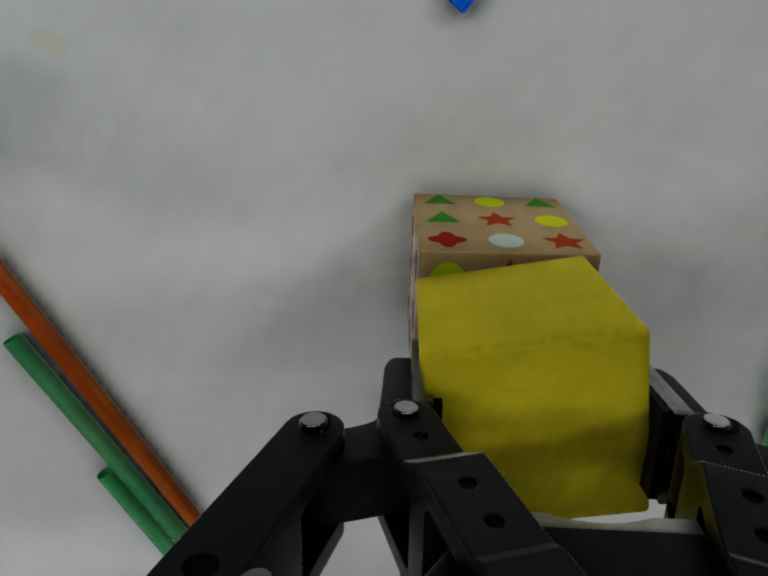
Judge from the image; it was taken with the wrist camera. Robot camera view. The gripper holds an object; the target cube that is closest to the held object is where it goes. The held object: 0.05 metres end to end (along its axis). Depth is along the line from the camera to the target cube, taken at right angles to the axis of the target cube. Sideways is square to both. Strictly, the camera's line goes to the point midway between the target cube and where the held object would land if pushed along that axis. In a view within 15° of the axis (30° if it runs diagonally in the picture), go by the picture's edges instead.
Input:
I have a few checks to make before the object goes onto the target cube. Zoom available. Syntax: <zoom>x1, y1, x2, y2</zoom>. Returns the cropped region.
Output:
<zoom>330, 130, 740, 540</zoom>
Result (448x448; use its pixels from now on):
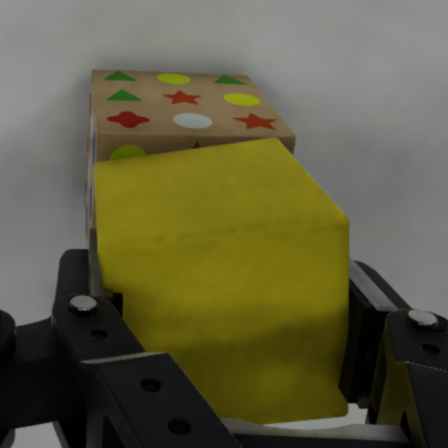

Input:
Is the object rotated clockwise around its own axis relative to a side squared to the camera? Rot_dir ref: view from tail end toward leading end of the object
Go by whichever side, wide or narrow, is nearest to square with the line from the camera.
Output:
yes

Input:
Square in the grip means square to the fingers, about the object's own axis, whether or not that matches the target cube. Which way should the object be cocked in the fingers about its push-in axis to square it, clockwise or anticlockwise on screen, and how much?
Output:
clockwise, 10°

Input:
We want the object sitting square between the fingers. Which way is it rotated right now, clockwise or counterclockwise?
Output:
Right now it's rotated counterclockwise, by 10°.

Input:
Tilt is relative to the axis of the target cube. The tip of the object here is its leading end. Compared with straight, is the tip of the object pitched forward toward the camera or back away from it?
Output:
The tip is pitched back away from the camera.

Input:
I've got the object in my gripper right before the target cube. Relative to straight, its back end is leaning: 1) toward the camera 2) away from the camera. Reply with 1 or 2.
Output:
1

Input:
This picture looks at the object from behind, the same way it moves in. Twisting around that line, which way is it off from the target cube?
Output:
Counterclockwise.

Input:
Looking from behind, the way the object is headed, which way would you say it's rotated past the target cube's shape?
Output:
Counterclockwise.

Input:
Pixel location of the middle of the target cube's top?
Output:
(187, 220)

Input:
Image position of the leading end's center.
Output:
(192, 230)

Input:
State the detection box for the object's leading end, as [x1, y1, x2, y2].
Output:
[93, 135, 284, 314]

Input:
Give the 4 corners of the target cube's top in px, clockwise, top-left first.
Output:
(97, 133), (300, 137), (265, 297), (89, 293)

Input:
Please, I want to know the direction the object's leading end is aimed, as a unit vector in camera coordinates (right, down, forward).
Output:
[0.04, -0.37, 0.93]

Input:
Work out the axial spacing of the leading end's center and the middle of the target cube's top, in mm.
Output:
3.7

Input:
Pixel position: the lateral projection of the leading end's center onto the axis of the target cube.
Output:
(189, 227)

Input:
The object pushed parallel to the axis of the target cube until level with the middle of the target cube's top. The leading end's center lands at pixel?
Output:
(189, 223)
